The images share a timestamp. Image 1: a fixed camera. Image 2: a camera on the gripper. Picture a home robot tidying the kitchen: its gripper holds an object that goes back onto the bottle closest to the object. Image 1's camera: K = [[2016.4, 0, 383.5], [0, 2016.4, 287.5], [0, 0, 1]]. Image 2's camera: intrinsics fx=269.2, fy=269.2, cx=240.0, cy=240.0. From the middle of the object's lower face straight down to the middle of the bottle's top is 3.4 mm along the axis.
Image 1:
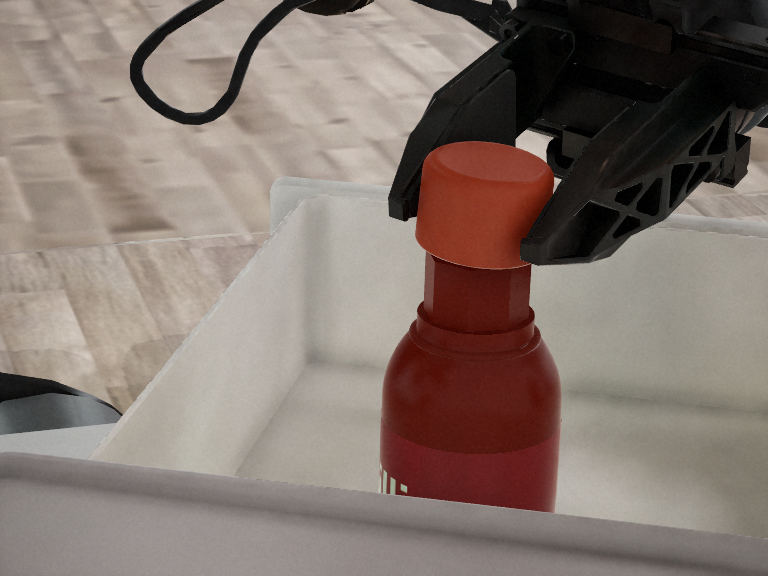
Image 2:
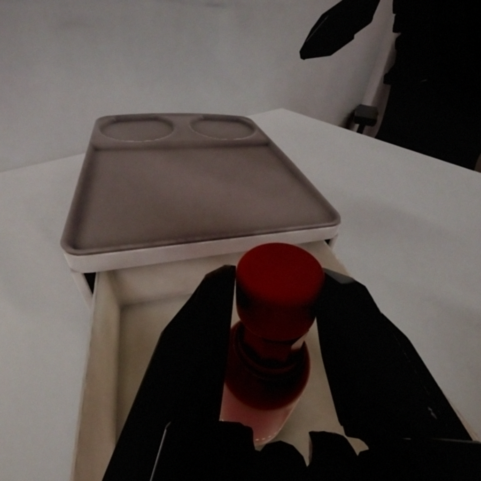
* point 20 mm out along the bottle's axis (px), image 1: (481, 171)
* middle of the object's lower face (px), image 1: (479, 242)
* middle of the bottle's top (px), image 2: (278, 314)
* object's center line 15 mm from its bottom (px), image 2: (279, 278)
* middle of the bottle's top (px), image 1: (477, 252)
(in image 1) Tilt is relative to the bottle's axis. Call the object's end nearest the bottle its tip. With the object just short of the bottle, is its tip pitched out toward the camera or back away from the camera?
Back away from the camera
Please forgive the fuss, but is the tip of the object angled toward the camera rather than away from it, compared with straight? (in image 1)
No
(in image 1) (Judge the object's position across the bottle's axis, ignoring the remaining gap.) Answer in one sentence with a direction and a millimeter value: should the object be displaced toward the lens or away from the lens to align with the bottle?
It should be displaced 2 mm away from the lens.
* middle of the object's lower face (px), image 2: (275, 304)
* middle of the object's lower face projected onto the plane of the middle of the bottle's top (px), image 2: (274, 310)
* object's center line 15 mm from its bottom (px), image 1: (487, 183)
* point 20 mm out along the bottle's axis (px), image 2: (288, 281)
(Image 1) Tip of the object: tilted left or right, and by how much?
Left by 4.2°
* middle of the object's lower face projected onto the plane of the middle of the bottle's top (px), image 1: (479, 256)
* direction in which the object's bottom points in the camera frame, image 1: [-0.10, 0.91, 0.41]
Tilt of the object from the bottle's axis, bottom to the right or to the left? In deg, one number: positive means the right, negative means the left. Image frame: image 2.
5.0
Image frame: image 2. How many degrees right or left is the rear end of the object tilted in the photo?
5.0° left.
